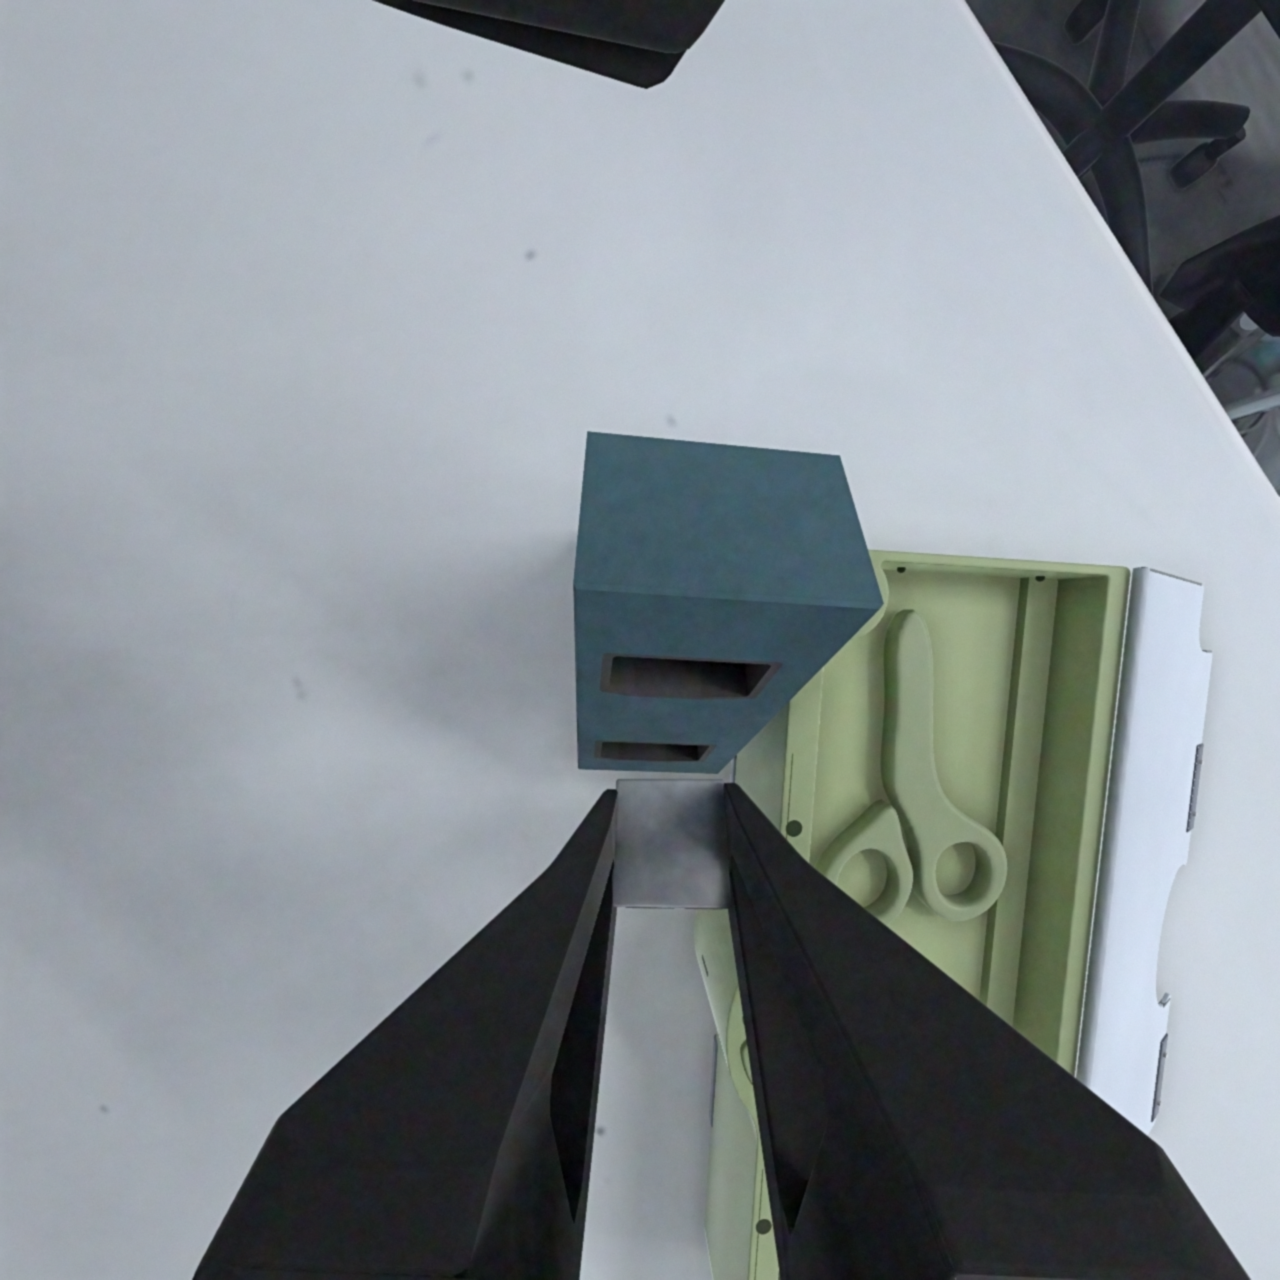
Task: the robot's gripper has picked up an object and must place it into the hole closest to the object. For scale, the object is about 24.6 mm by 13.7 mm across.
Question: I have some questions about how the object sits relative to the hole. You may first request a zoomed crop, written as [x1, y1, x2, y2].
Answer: [570, 730, 800, 960]
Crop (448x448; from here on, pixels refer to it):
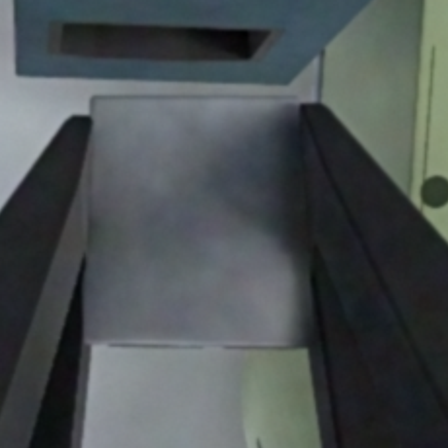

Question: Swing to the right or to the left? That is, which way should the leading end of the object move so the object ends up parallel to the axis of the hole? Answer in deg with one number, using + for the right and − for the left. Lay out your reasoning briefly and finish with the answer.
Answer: Leading end at (194, 106)
20 mm back along its center line: (197, 290)
If it were straight, that would be at (199, 290)
The difference has a component of 1.6 px to the left
At about 9.02 px/mm, that's 1.6 / 9.02 = 0.2 mm
Its rear end leans asin(0.2 / 20) = 1° that way, so its leading end points to the right
Answer: -1

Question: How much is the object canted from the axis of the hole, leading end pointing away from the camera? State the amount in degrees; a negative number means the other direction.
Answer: 0

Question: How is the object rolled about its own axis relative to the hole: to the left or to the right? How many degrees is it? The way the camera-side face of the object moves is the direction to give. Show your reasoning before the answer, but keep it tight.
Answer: Across its leading end, its midline runs from (93, 106) to (296, 107)
Matched to the hole, that would run from (93, 102) to (293, 110)
So it's rolled about 9° to the left
Answer: 9° left

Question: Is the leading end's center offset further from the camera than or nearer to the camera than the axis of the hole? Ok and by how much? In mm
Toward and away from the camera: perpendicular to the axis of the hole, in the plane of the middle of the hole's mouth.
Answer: 0.6 mm nearer

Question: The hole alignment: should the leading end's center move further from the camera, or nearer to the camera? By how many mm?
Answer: 0.6 mm further

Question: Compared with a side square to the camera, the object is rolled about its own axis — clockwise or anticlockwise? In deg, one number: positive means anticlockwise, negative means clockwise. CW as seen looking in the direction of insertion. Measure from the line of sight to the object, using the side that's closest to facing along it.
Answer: -1
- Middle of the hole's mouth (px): (161, 43)
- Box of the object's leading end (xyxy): [89, 93, 302, 119]
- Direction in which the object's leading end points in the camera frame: [0.01, -0.87, 0.50]

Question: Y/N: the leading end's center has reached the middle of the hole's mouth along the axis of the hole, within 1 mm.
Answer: No
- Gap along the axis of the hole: 8.0 mm
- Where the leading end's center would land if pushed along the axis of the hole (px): (192, 42)
